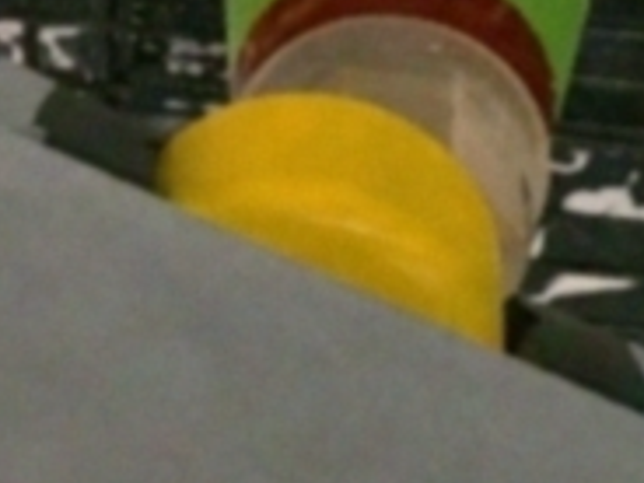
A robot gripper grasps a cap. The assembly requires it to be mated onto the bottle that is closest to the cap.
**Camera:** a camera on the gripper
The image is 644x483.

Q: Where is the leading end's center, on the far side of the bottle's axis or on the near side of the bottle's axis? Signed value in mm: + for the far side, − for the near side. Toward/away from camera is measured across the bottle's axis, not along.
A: -2
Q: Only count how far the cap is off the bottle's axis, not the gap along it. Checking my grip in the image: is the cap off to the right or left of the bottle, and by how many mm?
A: Left, 5 mm
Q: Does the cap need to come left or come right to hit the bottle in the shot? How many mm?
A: Right, 5 mm
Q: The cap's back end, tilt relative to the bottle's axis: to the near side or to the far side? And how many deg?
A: near side, 0.9°
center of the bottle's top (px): x=375, y=271
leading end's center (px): x=310, y=262
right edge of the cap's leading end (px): x=498, y=290
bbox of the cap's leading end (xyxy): [123, 90, 500, 419]
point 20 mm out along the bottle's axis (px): x=359, y=422
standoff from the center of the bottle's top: 3 mm
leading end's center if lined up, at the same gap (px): x=373, y=289
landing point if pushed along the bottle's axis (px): x=313, y=244
